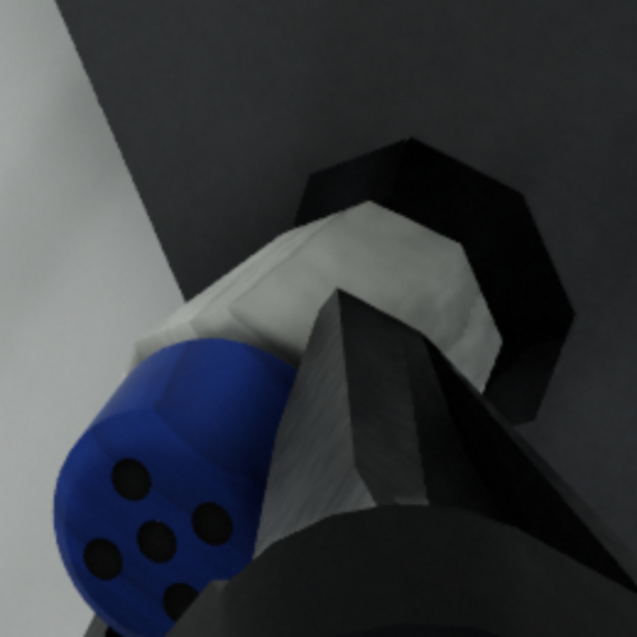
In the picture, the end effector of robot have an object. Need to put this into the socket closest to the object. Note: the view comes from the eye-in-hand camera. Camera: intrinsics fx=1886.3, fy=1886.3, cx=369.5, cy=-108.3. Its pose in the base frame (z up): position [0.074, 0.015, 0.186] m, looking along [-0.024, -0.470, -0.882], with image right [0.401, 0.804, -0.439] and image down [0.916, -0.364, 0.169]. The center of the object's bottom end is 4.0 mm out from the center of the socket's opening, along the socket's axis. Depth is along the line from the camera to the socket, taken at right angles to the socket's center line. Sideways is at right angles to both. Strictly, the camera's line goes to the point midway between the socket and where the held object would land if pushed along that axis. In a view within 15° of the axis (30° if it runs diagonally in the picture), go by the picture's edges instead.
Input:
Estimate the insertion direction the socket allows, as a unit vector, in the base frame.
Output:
[0.00, 0.00, -1.00]

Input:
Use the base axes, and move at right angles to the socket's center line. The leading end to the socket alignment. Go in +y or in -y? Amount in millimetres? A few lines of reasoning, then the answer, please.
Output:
Move down in the image ≈ 0.3 mm, along [0.95, 0.33, 0.00]
Move away from the camera ≈ -2.8 mm, along [0.33, -0.95, 0.00]
y: 0.3 × 0.33 + -2.8 × -0.95 = 2.8 mm
Answer: +y, 2.8 mm

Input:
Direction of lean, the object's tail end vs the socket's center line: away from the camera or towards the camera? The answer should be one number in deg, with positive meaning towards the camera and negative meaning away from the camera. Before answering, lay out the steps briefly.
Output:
If it were straight, the object would be seen about 35° from end-on
It's seen about 27° from end-on
Its tail end leans 35 - 27 = 8° towards the camera, so its leading end points away from the camera
Answer: 8

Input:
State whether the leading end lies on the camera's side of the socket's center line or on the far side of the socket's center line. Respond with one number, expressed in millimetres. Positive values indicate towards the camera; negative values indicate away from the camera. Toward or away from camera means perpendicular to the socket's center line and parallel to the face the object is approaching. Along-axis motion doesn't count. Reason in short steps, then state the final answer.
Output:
Leading end at (379, 325), socket at (420, 295)
Gap along the axis ≈ 4.0 mm
Pushed straight in, it lands at (398, 309)
Its miss has a component of 25.6 px away from the camera
Scale that way ≈ 9.15 px/mm
Offset = 25.6 / 9.15 = 2.8 mm
Answer: -2.8

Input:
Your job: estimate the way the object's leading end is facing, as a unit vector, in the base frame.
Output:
[0.02, -0.14, -0.99]
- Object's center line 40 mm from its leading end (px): (194, 505)
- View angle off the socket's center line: 33 degrees
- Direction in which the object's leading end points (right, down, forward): [0.33, -0.10, 0.94]
